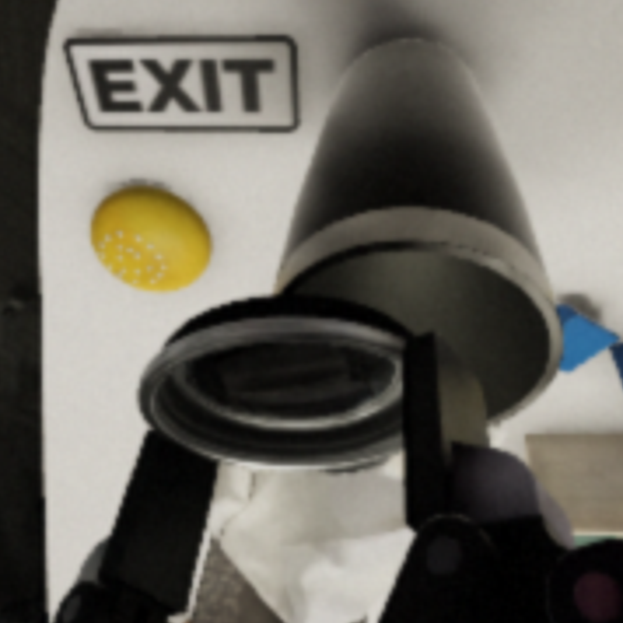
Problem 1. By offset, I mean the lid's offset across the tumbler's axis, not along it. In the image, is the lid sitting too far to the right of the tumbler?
No
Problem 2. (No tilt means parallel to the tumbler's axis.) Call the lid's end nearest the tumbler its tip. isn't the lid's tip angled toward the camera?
yes
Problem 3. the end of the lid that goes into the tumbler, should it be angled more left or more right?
right
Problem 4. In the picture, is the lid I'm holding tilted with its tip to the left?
Yes
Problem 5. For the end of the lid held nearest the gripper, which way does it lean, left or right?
right
